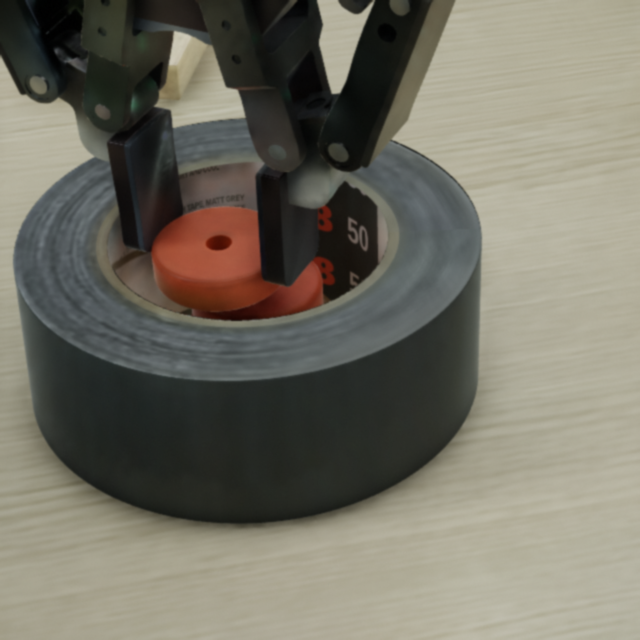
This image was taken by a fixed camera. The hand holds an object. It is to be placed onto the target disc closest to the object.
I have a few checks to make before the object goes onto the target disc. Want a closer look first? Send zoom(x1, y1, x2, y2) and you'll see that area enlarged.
zoom(20, 120, 330, 430)
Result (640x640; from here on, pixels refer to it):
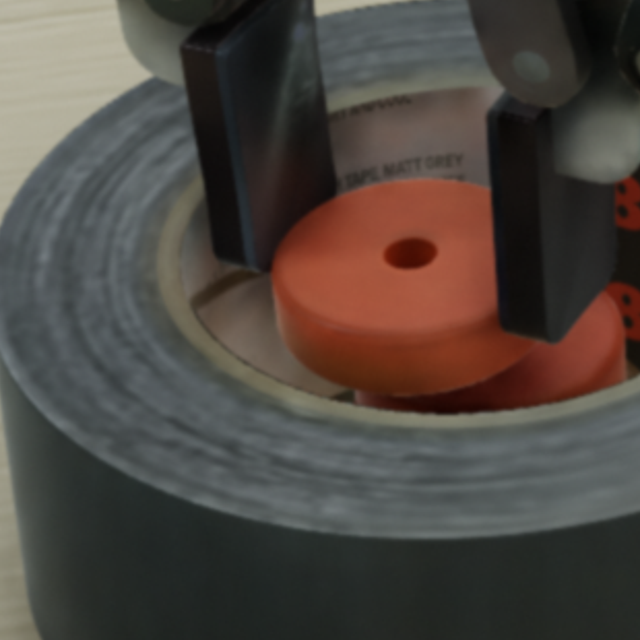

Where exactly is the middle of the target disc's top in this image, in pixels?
(487, 328)

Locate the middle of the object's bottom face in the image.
(417, 316)

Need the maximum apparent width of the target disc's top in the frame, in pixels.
273

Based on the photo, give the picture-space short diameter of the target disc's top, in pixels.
157

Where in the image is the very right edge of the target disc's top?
(624, 319)

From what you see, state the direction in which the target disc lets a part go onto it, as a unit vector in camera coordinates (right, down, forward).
[0.03, 0.80, 0.59]

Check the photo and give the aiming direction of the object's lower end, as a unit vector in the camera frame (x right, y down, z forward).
[0.06, 0.79, 0.61]

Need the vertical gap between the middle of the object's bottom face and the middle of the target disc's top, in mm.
4.6

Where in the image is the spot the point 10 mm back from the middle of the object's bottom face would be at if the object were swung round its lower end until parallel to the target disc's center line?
(412, 254)

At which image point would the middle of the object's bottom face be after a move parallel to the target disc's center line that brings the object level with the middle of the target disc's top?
(419, 344)

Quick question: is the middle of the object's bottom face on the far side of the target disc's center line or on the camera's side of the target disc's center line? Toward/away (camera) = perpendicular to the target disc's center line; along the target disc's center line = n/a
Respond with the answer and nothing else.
Camera's side

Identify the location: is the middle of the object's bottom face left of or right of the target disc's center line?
Left

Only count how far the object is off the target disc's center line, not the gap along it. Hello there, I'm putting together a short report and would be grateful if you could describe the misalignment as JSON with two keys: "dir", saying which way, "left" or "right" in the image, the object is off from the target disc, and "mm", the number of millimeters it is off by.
{"dir": "left", "mm": 9.3}

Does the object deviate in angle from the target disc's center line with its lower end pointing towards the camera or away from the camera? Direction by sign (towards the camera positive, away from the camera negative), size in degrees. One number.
-1.2
